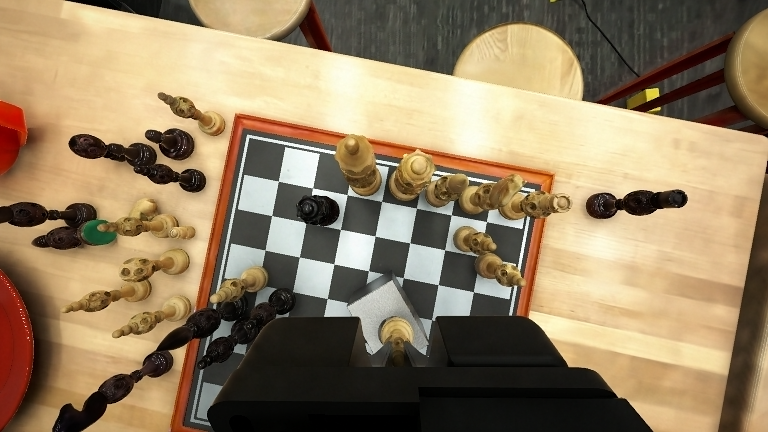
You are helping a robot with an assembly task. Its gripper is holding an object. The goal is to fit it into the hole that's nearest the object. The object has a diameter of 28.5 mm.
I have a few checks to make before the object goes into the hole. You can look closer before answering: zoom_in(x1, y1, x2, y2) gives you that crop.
zoom_in(300, 252, 480, 432)
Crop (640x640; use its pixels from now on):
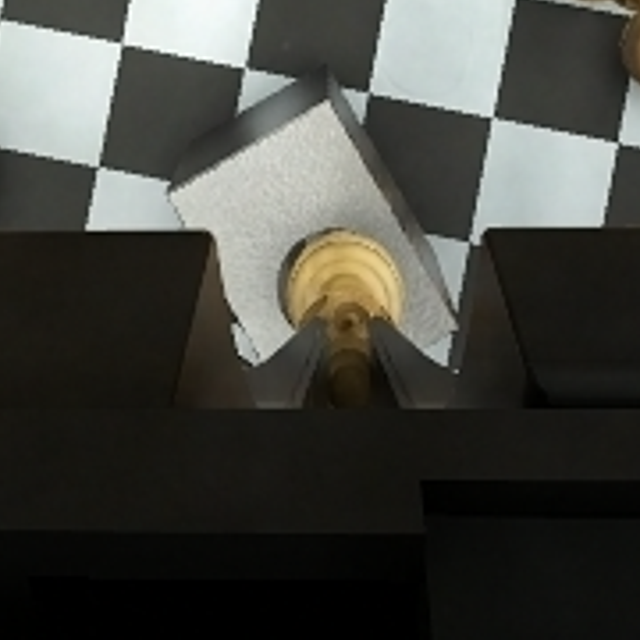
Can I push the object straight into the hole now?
Not yet. Tilt the object's back end 13° away from the camera, pivoting on its leading end. Shift the object 2.4 mm left and 4.0 mm away from the camera. Then guide it straight in.
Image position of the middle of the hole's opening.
(334,288)
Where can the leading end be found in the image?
(344,294)
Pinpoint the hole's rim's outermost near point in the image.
(330,228)
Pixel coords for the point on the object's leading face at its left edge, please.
(285,298)
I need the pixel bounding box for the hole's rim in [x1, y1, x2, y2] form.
[276, 228, 393, 348]
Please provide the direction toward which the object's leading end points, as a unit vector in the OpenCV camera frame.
[0.04, 0.25, 0.97]
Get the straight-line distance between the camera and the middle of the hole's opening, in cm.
24.1 cm
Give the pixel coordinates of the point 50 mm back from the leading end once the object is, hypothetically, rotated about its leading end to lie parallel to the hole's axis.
(355,427)
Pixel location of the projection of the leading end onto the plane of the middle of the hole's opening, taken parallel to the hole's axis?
(342,272)
